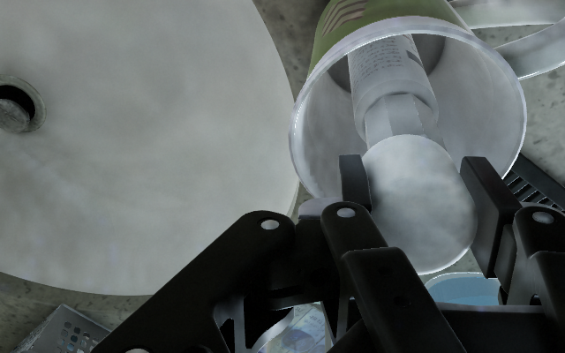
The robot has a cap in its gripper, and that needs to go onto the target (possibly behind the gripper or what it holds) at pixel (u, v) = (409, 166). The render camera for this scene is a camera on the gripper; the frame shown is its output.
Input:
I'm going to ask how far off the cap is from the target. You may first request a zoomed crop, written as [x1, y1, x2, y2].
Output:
[290, 50, 530, 290]
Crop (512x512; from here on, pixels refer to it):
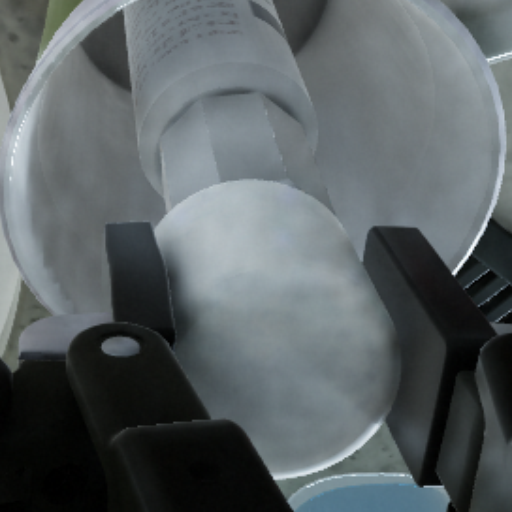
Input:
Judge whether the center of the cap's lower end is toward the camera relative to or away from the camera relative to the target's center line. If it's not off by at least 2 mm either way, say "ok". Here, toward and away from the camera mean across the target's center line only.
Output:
Toward
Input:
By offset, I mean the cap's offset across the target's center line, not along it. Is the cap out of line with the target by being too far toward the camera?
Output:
Yes
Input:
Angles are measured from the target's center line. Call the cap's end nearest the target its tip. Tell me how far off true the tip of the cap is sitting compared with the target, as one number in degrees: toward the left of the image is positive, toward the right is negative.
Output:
2.8°
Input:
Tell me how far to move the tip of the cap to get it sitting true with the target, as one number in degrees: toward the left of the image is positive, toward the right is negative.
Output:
-2.8°
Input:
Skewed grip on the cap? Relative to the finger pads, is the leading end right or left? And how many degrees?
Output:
Right, 1.1°
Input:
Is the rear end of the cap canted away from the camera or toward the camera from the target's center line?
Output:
Toward
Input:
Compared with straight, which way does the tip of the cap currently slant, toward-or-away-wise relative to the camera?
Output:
Away from the camera
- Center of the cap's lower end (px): (242, 276)
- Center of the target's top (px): (254, 248)
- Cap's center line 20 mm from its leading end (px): (262, 332)
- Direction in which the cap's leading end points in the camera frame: [0.07, -0.40, 0.91]
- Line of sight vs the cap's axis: 25.4°
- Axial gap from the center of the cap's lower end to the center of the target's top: 0.014 m
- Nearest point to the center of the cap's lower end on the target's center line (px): (267, 297)
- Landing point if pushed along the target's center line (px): (231, 227)
